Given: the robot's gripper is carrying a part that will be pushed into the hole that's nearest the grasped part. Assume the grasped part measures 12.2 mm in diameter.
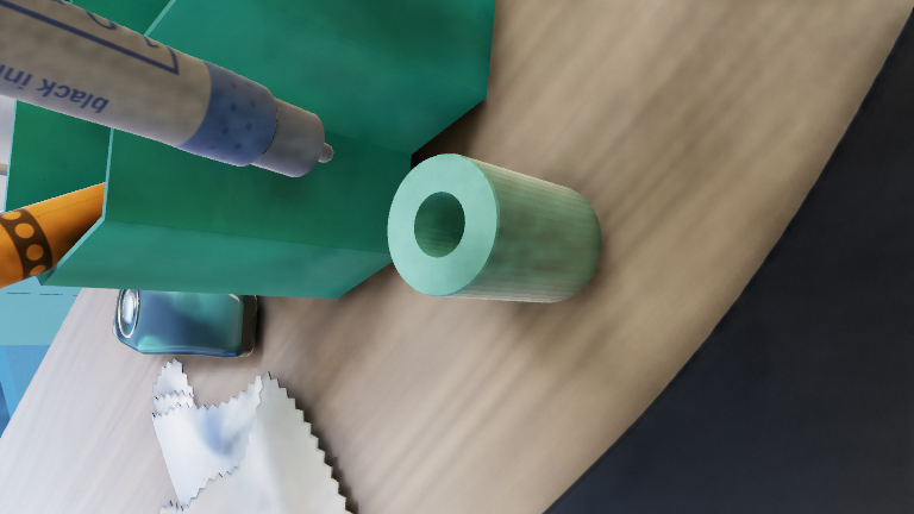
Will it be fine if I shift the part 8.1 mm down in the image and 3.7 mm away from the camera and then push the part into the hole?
Not yet. Swing the part's tail end 4° down in the image and 2° away from the camera, pivoting on its leading end. Then make that move, and push it straight in.
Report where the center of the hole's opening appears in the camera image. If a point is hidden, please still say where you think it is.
x=438, y=224
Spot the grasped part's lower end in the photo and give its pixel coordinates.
x=330, y=155
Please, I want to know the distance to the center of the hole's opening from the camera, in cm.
14.6 cm
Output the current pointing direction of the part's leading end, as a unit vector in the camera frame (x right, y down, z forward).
[0.57, 0.15, 0.81]
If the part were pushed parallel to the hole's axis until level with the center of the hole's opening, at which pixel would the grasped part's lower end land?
x=461, y=187
